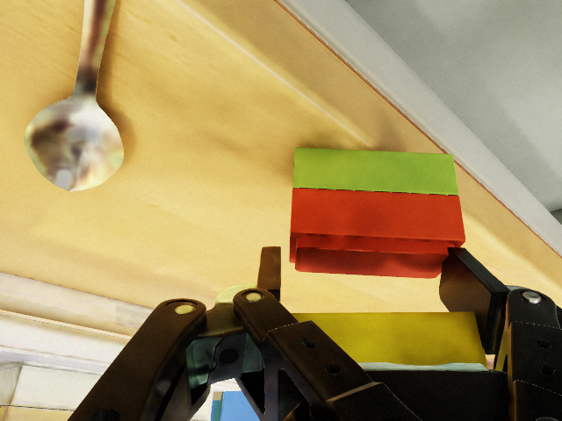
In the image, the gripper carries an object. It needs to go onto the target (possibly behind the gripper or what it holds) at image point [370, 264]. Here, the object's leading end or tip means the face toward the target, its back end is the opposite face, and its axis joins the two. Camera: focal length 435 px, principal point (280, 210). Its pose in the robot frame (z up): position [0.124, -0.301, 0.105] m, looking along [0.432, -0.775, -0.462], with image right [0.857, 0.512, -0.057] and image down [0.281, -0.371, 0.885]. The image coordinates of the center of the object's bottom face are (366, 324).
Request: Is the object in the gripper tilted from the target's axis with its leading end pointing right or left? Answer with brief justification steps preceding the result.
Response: Leading end at (366, 324)
10 mm back along its center line: (369, 354)
If it were straight, that would be at (367, 354)
The difference has a component of 2.1 px right
At about 3.03 px/mm, that's 2.1 / 3.03 = 0.7 mm
Its back end leans asin(0.7 / 10) = 4° that way, so its leading end points left
So: Left

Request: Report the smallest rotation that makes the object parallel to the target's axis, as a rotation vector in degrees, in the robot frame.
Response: [3, -3, 0]

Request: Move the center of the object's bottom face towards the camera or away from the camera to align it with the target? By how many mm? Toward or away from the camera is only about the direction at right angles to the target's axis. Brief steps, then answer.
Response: Leading end at (366, 324), target at (370, 264)
Gap along the axis ≈ 25.2 mm
Pushed straight on, it lands at (364, 256)
Its miss has a component of 7.8 px towards the camera
Scale that way ≈ 0.95 px/mm
Offset = 7.8 / 0.95 = 8.2 mm
So: Away, 8.2 mm

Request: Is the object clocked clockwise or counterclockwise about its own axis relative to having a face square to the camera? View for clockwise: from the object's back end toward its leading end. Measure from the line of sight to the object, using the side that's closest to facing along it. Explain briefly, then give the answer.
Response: Across its leading end, its midline runs from (274, 325) to (457, 323)
Square to the camera, that would run from (276, 329) to (463, 318)
So it's rolled about 12° clockwise
So: Clockwise

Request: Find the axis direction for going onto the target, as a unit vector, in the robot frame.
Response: [0.00, 0.00, -1.00]

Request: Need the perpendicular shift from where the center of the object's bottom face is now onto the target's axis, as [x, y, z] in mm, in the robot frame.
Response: [7.1, -4.7, 0.0]
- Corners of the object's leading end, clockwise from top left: (275, 312), (476, 311), (442, 334), (274, 335)
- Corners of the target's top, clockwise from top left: (296, 247), (459, 255), (435, 279), (294, 272)
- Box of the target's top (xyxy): [294, 247, 459, 279]
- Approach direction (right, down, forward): [0.06, -0.89, 0.46]
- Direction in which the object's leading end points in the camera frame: [-0.01, -0.88, 0.48]
